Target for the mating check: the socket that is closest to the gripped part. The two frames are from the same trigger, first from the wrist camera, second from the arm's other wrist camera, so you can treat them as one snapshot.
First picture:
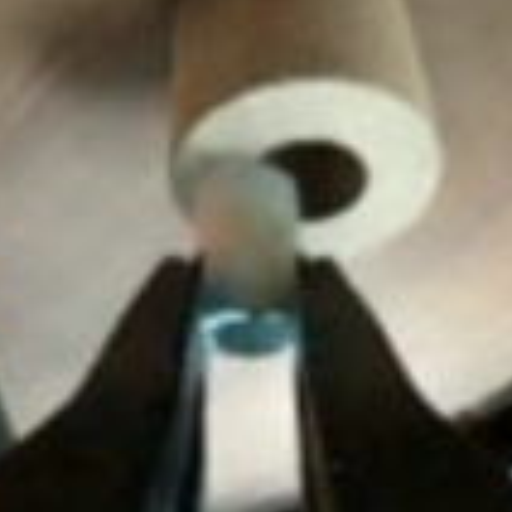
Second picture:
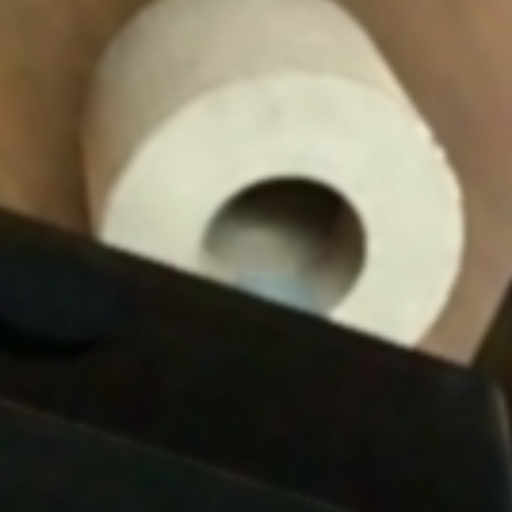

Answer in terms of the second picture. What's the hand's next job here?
Tilt the gripped part's tail end 5 deg to the left and 4 deg toward the viewer, pivoting on its leading end. Shift the gripped part 4.4 mm to the right and 6.2 mm toward the viewer. Then guide it straight in.
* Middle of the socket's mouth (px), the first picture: x=306, y=183
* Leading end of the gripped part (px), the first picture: x=246, y=190
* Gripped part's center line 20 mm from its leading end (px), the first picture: x=250, y=333
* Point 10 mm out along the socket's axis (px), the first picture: x=312, y=245
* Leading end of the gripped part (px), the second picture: x=258, y=327
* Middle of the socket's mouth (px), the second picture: x=283, y=254
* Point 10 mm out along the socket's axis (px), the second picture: x=301, y=304
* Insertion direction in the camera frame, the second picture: [-0.13, -0.51, 0.85]
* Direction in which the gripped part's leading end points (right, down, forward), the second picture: [-0.23, -0.53, 0.81]
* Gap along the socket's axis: 0.9 mm
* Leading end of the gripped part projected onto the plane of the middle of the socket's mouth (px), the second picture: x=257, y=323
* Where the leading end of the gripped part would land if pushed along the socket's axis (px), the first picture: x=246, y=184
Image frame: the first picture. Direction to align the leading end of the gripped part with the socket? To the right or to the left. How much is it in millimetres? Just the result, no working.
Right, 7.6 mm
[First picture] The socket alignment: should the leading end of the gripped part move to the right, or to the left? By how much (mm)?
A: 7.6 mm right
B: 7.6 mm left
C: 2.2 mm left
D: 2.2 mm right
A
